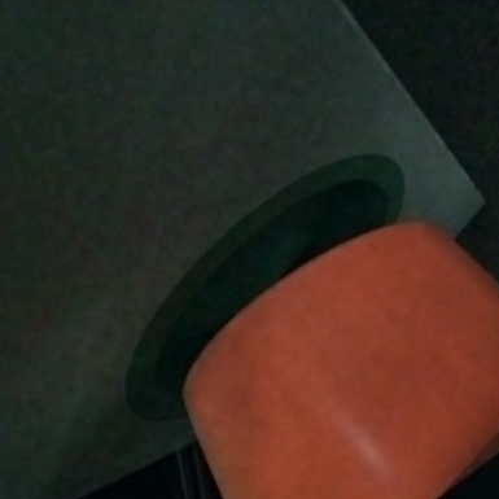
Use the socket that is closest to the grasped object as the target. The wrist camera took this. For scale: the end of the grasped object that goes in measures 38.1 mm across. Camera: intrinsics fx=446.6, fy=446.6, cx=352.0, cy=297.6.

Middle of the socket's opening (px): [287, 300]
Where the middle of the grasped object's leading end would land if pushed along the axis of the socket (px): [279, 279]
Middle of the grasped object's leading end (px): [323, 323]
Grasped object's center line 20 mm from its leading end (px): [421, 467]

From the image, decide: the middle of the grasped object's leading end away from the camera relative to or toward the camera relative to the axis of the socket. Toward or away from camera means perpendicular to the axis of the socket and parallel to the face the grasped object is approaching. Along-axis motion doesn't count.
Toward

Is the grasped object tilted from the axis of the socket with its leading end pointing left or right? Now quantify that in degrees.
Right, 10°

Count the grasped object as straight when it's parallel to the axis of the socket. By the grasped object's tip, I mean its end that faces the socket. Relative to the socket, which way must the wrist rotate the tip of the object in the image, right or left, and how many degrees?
Left, 10 degrees
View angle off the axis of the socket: 70°

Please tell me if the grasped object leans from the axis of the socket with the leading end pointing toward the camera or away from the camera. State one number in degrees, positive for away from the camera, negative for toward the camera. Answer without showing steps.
3
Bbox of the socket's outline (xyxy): [155, 179, 388, 402]
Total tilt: 10°
